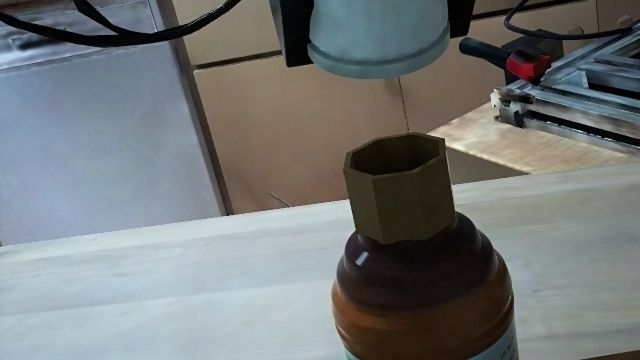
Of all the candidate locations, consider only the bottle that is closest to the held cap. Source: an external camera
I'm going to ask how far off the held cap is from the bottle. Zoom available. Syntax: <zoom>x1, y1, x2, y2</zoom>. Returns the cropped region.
<zoom>250, 0, 530, 280</zoom>
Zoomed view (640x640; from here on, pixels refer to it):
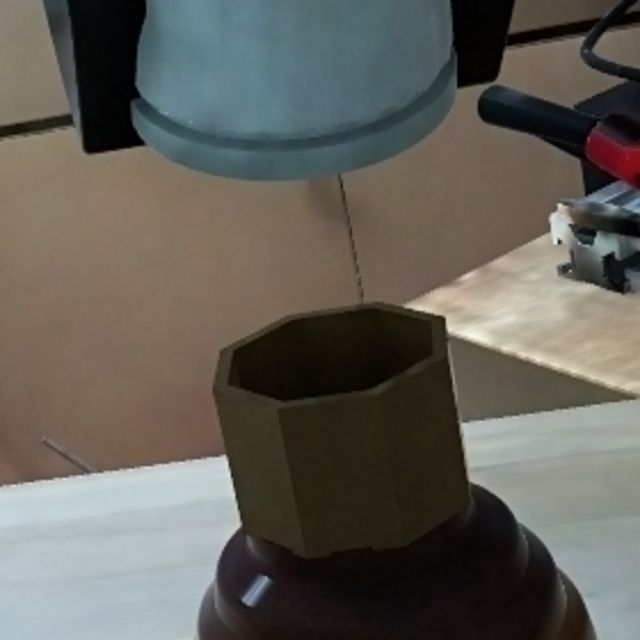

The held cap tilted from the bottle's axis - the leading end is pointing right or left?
left

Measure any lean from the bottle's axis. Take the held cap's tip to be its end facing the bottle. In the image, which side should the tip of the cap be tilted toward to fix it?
Right

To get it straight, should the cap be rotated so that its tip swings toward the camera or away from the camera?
Toward the camera

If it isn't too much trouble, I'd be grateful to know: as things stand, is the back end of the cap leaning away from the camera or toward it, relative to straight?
Toward

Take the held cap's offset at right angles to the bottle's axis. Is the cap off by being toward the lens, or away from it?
Toward the lens, 1.7 mm.

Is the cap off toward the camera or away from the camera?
toward the camera

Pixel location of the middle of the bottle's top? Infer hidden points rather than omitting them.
[330, 353]

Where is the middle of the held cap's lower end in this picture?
[292, 96]

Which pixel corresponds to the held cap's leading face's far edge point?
[282, 21]

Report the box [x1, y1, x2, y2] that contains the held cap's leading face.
[130, 19, 456, 182]

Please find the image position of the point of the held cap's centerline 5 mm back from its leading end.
[288, 47]

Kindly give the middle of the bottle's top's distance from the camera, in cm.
18.4 cm

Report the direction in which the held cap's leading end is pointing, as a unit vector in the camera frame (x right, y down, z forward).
[0.10, 0.78, 0.62]

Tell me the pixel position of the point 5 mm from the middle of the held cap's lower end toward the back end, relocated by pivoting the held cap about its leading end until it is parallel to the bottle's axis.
[282, 43]

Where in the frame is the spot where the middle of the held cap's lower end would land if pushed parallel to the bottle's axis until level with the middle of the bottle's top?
[339, 358]

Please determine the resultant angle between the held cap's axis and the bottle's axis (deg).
15°
